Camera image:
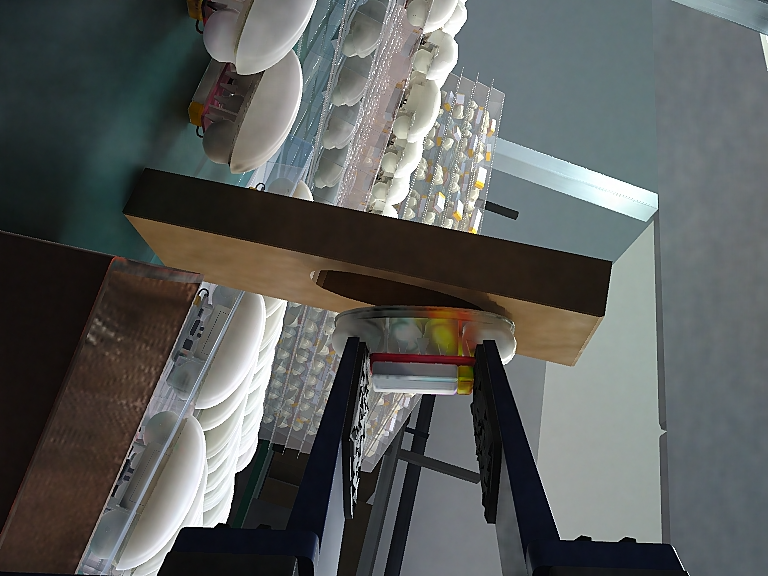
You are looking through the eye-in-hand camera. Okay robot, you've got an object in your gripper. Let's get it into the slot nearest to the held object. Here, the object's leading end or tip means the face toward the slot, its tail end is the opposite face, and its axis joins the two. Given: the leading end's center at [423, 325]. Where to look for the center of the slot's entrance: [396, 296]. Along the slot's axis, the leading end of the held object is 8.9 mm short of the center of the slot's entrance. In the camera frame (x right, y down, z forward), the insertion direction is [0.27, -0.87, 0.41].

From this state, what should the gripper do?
Swing the object's tail end 10 degrees left and 14 degrees to the far side, pivoting on its leading end. Move the object 11.6 mm left and 4.0 mm to the far side. Then push it straight in.
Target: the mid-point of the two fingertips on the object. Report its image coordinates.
[420, 376]
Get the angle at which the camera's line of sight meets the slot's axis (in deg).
66
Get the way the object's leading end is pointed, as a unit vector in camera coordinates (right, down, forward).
[0.07, -0.78, 0.62]
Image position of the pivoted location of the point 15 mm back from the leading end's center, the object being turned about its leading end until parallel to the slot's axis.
[412, 366]
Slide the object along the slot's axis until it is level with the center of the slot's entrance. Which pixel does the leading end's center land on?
[430, 301]
